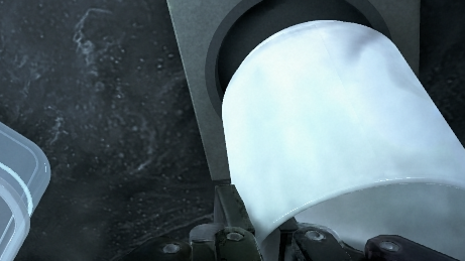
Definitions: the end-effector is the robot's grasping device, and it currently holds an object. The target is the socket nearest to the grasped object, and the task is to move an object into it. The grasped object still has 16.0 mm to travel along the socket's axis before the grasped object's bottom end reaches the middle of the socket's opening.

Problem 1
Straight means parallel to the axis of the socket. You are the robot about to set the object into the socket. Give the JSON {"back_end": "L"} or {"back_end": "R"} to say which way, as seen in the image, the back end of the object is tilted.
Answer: {"back_end": "R"}
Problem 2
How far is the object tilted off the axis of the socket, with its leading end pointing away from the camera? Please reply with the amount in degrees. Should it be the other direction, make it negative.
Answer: -17
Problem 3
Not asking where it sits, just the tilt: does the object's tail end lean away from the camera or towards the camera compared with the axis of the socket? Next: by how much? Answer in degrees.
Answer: Away, 17°
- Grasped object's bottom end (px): (304, 86)
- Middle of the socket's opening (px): (294, 74)
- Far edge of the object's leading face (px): (301, 139)
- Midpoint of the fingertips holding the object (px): (242, 209)
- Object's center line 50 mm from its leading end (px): (333, 168)
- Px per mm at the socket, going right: 2.2
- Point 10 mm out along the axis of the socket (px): (294, 82)
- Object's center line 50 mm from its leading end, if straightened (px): (306, 139)
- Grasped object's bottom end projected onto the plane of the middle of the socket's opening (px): (303, 73)
